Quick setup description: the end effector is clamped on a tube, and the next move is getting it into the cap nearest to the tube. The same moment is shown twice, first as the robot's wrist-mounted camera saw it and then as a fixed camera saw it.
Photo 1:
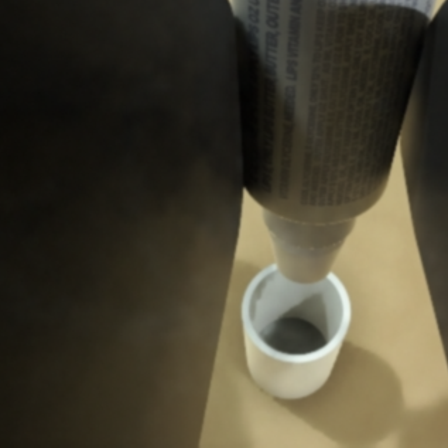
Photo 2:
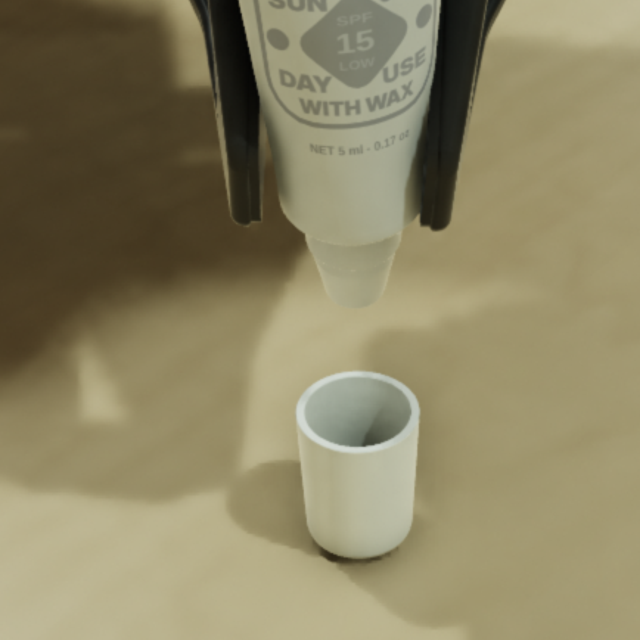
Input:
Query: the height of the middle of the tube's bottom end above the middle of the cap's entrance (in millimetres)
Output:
17
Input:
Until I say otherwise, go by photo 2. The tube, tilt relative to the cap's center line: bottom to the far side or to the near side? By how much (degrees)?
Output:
12 deg to the far side
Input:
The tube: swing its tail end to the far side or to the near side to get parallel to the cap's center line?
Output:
Far side
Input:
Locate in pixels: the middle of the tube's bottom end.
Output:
(355, 289)
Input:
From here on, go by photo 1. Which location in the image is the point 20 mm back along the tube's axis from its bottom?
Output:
(318, 139)
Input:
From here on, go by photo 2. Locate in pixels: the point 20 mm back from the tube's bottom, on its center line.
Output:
(349, 163)
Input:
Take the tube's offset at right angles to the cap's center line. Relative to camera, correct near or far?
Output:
Near
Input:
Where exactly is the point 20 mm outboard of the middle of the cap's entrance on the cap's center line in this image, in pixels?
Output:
(353, 277)
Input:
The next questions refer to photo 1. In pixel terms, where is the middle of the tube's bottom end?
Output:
(304, 263)
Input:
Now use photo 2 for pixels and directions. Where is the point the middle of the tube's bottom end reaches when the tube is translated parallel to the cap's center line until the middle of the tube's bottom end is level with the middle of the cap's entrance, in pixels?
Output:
(358, 402)
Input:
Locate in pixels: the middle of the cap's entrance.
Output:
(357, 410)
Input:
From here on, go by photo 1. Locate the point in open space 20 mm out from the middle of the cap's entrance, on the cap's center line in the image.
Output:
(307, 241)
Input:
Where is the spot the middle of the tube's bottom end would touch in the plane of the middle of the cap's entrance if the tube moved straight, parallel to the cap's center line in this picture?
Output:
(295, 319)
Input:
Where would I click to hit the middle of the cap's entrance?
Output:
(296, 308)
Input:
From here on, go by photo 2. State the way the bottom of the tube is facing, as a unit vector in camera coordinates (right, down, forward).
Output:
[0.04, 0.63, 0.78]
